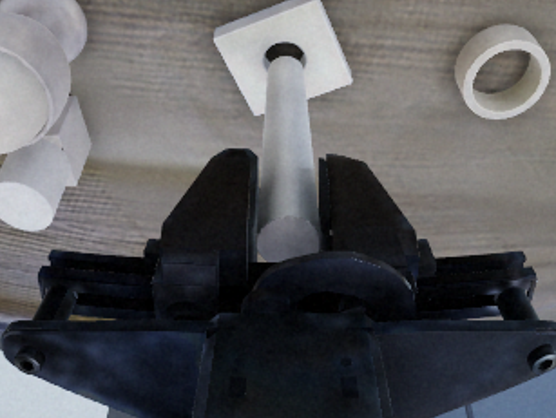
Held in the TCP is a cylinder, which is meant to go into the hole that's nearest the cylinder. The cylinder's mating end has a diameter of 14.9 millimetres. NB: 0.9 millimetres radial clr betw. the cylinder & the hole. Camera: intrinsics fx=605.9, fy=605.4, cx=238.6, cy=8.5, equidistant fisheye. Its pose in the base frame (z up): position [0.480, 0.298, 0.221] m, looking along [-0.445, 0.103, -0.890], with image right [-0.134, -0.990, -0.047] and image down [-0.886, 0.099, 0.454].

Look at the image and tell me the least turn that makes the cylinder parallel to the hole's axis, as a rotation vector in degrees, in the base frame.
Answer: [-2, -14, 0]
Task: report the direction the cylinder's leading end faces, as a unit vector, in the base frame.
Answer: [-0.25, 0.03, -0.97]
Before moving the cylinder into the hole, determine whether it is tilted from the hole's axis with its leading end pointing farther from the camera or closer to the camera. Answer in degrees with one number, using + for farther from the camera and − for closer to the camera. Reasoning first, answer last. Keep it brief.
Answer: If it were straight, the cylinder would be seen about 33° from end-on
It's seen about 19° from end-on
Its tail end leans 33 - 19 = 14° closer to the camera, so its leading end points farther from the camera
Final answer: 14
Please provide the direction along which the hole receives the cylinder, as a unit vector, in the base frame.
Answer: [0.00, 0.00, -1.00]
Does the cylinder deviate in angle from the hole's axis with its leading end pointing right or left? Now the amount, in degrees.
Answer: Left, 1 deg
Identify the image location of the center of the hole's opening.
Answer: (284, 60)
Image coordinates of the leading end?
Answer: (285, 73)
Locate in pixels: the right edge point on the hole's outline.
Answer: (305, 60)
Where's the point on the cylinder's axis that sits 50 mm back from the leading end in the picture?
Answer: (288, 122)
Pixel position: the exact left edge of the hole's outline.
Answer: (263, 61)
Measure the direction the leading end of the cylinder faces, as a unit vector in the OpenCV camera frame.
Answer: [0.05, -0.22, 0.97]
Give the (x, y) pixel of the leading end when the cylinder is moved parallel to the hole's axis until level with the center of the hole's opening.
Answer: (285, 66)
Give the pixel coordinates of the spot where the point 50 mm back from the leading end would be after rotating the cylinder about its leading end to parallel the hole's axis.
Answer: (287, 153)
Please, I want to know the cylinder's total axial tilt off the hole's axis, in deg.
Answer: 14 deg
